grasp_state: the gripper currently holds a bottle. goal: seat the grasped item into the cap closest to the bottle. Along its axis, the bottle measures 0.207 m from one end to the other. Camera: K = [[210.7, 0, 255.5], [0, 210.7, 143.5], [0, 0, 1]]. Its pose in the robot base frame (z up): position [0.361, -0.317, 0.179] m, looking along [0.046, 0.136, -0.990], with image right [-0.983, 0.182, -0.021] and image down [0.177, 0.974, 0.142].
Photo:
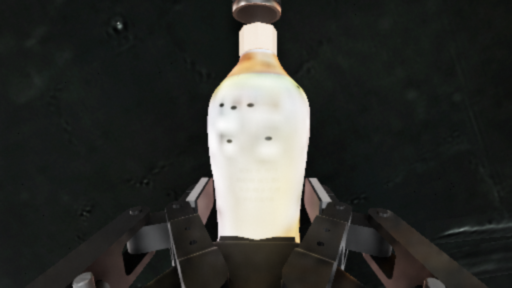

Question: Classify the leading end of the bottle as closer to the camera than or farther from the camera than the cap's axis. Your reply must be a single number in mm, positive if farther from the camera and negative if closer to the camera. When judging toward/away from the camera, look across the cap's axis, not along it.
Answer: 4.8

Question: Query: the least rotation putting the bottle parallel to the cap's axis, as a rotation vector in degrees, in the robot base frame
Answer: [-5, 1, -1]

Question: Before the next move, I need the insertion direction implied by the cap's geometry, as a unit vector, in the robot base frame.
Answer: [-0.20, -0.98, 0.01]

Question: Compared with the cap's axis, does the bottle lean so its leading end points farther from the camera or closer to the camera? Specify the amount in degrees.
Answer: 5.5° farther

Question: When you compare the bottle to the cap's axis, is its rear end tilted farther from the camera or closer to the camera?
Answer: Closer

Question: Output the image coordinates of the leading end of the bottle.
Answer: (258, 31)

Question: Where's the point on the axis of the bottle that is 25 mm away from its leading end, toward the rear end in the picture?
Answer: (258, 69)

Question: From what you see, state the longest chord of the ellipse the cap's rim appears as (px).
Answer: 41

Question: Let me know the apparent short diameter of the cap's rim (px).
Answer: 19

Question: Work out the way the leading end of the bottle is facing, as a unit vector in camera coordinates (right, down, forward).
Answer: [0.00, -1.00, -0.06]

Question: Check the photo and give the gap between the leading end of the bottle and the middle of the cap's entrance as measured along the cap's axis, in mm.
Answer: 8.4

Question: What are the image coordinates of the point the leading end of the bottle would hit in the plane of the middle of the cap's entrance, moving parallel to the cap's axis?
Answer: (258, 18)

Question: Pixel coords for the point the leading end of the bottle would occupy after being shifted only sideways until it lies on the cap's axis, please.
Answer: (256, 29)
